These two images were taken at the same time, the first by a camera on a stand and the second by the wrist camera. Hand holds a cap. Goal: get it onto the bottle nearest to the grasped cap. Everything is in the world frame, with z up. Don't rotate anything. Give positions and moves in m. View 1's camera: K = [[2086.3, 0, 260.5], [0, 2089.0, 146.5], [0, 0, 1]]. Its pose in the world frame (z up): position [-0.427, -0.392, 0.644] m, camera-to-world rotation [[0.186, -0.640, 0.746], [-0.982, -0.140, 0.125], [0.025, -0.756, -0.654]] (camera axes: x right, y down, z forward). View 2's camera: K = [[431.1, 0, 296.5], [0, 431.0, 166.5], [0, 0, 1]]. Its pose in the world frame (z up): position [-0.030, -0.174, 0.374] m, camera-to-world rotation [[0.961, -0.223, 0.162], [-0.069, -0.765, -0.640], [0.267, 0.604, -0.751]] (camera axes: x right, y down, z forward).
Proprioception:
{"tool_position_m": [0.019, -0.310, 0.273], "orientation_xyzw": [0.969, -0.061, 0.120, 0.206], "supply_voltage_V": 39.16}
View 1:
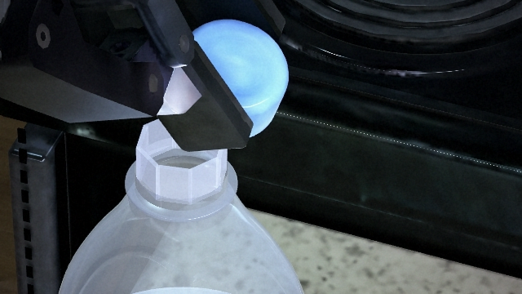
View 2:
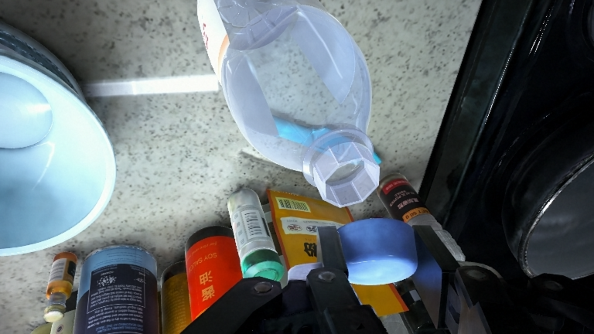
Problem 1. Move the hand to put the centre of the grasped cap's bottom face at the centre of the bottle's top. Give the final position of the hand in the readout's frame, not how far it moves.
[0.018, -0.299, 0.253]

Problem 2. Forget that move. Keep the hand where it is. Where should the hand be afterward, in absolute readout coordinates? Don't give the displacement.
[0.019, -0.310, 0.273]
